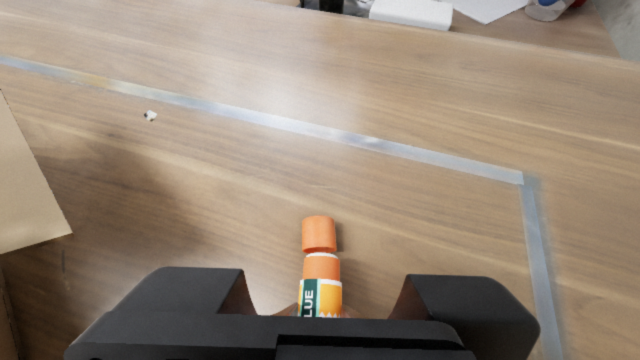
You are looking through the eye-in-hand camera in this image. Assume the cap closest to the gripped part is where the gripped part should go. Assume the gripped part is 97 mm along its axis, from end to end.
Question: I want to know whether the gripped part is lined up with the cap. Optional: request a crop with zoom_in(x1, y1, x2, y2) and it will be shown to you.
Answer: zoom_in(260, 210, 370, 320)
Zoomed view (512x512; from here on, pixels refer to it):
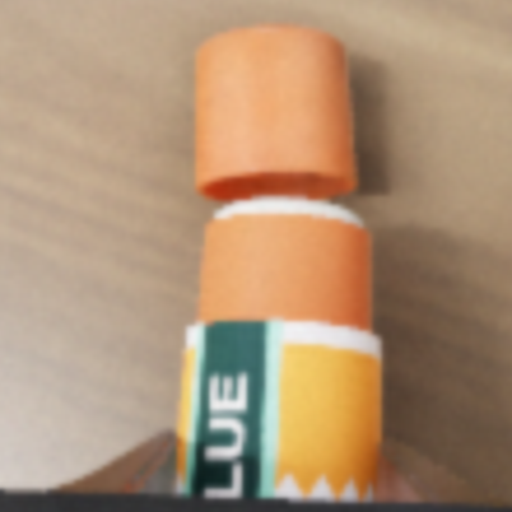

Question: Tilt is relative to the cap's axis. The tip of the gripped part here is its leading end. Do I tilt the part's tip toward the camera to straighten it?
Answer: Yes.

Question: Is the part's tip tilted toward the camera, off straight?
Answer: No.

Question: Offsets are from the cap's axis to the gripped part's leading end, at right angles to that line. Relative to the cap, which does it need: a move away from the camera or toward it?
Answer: away

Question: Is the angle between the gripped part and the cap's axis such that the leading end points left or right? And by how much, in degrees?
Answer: Right, 4.7°

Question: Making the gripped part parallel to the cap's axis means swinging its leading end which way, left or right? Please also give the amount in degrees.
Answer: Left, 4.7°

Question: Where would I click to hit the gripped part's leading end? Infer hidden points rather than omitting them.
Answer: [288, 217]

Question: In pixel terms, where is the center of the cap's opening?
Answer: [276, 188]

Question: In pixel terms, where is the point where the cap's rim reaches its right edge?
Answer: [350, 186]

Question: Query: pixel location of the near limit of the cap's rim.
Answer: [275, 173]

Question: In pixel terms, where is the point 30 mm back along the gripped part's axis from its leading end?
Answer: [278, 443]

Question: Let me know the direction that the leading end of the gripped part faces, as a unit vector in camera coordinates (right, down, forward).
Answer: [0.05, -0.83, 0.55]

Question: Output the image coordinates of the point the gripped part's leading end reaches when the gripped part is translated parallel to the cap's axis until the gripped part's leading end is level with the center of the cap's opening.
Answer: [286, 166]
